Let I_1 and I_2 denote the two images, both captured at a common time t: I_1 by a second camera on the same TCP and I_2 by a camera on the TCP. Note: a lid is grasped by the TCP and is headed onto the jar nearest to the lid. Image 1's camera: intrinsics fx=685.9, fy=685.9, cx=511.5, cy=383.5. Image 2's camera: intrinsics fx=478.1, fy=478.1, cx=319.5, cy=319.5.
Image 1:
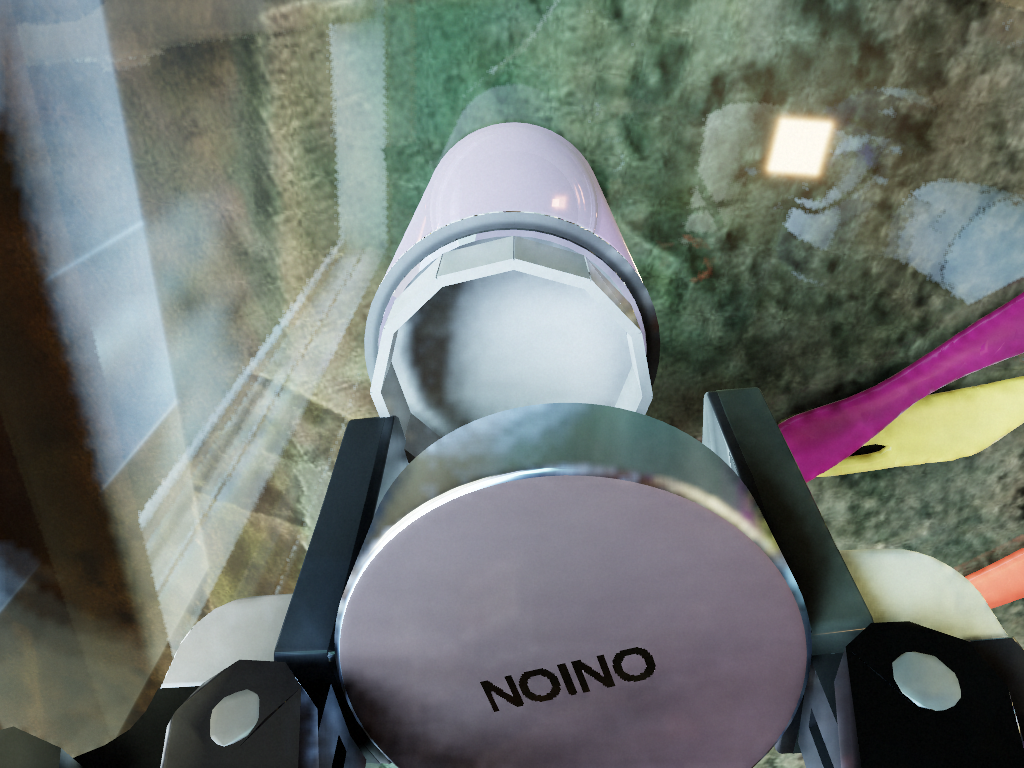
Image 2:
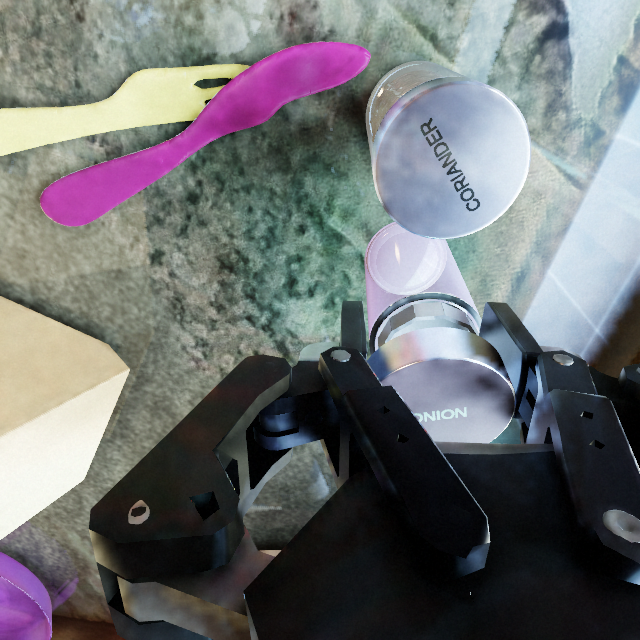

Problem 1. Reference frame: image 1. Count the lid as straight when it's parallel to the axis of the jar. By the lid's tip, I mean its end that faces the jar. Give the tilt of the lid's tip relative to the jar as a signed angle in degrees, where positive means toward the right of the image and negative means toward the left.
+2°

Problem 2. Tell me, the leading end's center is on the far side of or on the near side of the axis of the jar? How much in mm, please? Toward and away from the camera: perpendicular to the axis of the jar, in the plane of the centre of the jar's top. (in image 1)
9.2 mm to the far side

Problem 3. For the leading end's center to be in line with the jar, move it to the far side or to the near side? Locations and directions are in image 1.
Near side

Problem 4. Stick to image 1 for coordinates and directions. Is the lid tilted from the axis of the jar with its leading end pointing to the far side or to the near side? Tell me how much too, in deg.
6 degrees to the far side

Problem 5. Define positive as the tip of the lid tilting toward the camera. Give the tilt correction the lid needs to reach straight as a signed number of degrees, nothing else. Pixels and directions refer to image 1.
6
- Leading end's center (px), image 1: [565, 584]
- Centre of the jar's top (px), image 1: [512, 394]
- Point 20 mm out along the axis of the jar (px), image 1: [511, 487]
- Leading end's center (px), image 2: [430, 382]
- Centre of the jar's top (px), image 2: [430, 359]
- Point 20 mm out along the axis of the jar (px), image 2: [439, 396]
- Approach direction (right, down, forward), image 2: [0.06, -0.52, 0.85]
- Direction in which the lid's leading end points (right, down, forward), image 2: [0.02, -0.61, 0.79]
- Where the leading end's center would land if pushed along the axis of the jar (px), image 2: [420, 336]
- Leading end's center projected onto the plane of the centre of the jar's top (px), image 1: [553, 450]
